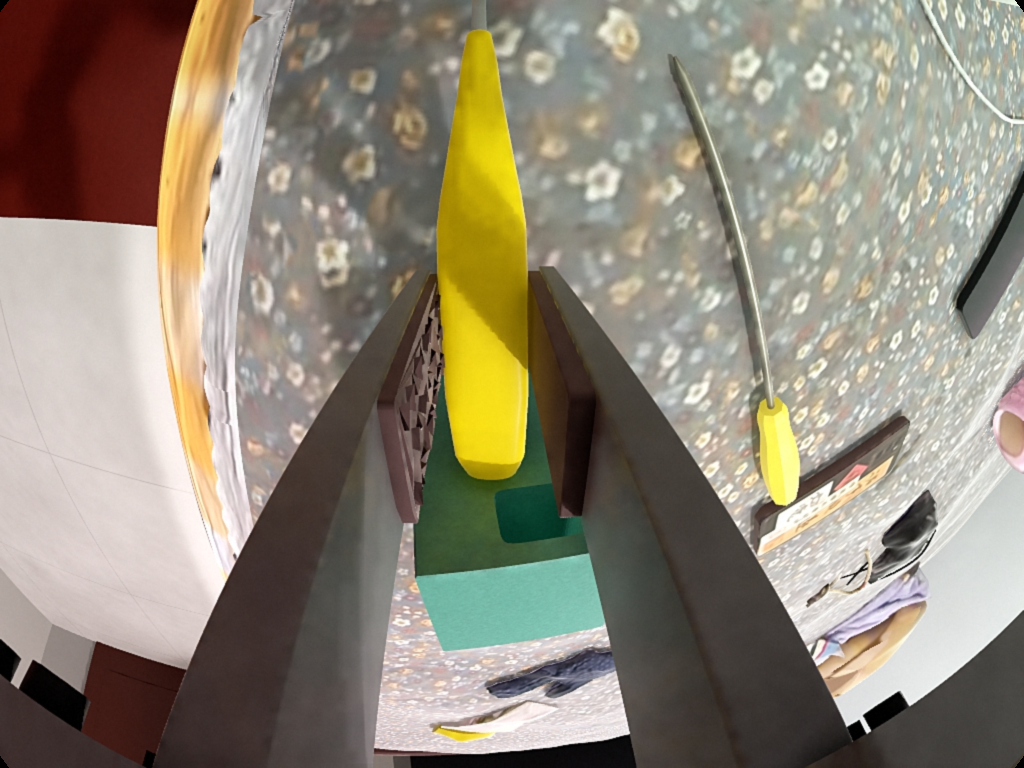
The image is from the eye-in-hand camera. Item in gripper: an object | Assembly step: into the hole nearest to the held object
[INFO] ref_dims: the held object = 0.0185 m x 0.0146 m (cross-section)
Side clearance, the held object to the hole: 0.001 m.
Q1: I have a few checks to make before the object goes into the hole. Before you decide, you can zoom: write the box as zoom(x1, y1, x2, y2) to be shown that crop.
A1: zoom(250, 180, 690, 620)
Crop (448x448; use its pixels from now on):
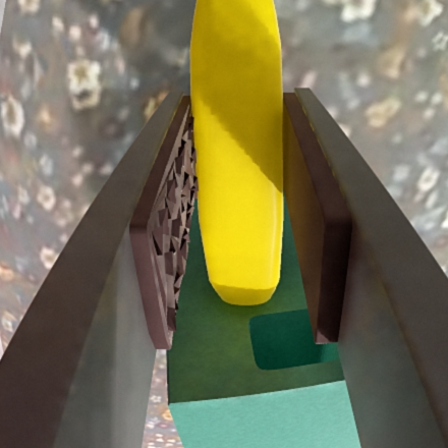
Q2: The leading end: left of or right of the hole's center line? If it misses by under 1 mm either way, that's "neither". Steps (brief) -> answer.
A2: Leading end at (246, 292), hole at (294, 337)
Gap along the axis ≈ 1.7 mm
Pushed straight in, it lands at (246, 297)
Its miss has a component of 48.8 px left
Scale that way ≈ 4.07 px/mm
Offset = 48.8 / 4.07 = 12.0 mm
Final answer: left
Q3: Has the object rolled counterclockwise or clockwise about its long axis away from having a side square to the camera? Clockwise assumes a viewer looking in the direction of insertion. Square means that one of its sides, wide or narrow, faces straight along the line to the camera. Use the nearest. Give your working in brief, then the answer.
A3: Across its leading end, its midline runs from (218, 292) to (273, 293)
Square to the camera, that would run from (218, 293) to (273, 291)
So it's rolled about 5° clockwise
Final answer: clockwise
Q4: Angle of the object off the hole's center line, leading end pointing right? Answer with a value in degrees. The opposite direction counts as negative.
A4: +1
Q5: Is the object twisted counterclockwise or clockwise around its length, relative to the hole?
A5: clockwise
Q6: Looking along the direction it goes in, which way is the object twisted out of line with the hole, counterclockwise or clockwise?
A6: It's twisted 11° clockwise out of line.
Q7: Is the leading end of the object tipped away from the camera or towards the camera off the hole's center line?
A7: towards
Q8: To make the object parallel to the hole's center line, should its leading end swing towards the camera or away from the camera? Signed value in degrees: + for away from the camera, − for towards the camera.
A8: +10
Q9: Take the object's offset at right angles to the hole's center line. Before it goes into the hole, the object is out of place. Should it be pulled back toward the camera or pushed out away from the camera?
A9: Pulled back
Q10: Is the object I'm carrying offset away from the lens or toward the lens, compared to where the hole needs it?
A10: It's offset away from the lens.
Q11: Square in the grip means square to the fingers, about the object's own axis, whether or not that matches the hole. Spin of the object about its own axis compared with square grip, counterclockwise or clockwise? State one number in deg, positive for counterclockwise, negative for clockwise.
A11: -5
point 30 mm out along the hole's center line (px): (301, 241)
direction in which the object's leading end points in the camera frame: [0.01, 0.89, 0.45]
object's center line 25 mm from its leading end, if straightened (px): (242, 214)
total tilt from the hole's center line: 10 deg
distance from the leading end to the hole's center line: 17.4 mm
